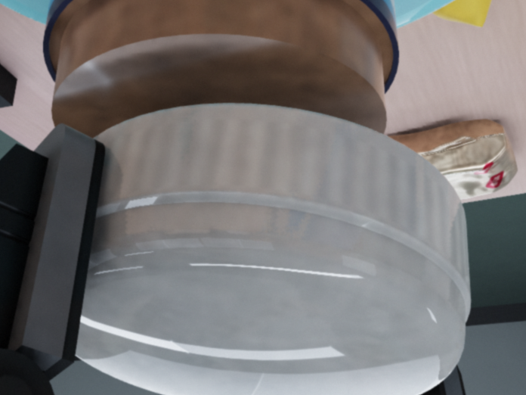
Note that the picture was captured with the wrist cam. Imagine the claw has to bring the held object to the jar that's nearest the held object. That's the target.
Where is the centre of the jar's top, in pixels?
(219, 130)
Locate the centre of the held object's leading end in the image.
(260, 224)
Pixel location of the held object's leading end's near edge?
(272, 102)
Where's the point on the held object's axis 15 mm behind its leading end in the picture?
(251, 302)
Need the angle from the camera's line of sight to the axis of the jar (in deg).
62 deg
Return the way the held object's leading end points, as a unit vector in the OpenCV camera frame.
[0.11, -0.82, 0.56]
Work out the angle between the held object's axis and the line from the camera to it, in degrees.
61 deg
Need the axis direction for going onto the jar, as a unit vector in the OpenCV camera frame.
[0.02, -0.90, 0.44]
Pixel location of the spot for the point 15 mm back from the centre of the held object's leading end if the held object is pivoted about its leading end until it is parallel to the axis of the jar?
(260, 307)
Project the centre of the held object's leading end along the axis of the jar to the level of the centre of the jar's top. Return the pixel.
(260, 132)
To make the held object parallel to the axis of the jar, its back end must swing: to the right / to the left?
right
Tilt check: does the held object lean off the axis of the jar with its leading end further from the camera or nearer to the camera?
further
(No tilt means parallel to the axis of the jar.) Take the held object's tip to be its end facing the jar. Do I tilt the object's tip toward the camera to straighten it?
Yes.
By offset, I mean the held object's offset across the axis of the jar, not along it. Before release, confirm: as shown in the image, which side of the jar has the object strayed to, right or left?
Right
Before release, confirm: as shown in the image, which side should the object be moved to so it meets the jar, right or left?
Left
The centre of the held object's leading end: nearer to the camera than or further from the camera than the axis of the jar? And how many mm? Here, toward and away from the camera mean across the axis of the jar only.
0 mm
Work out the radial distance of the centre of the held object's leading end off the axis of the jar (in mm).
8 mm
